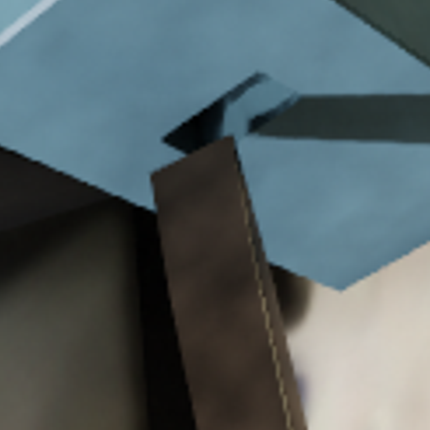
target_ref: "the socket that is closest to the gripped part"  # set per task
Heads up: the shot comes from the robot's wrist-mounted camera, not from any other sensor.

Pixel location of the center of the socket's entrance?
(231, 118)

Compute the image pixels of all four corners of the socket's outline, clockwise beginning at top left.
(158, 140), (259, 70), (305, 97), (205, 163)

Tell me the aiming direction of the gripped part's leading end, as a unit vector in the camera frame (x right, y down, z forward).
[-0.20, -0.89, 0.40]

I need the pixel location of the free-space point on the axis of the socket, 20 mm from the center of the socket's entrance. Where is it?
(270, 278)

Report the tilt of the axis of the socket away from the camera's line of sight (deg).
55°

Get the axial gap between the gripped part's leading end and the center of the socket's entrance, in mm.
5.3 mm

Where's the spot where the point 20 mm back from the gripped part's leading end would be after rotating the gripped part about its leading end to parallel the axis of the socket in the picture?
(229, 322)

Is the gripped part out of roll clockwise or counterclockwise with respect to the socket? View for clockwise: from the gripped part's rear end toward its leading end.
clockwise

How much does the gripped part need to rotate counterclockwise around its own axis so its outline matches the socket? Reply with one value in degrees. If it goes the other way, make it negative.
12

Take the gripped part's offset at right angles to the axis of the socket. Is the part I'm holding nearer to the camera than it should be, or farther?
It's nearer than it should be.

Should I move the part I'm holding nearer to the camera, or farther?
I should move it farther.

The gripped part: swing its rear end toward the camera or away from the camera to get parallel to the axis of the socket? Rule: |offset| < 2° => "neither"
neither

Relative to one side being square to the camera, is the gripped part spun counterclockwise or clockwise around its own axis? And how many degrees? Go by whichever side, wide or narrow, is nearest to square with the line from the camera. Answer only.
counterclockwise, 23°
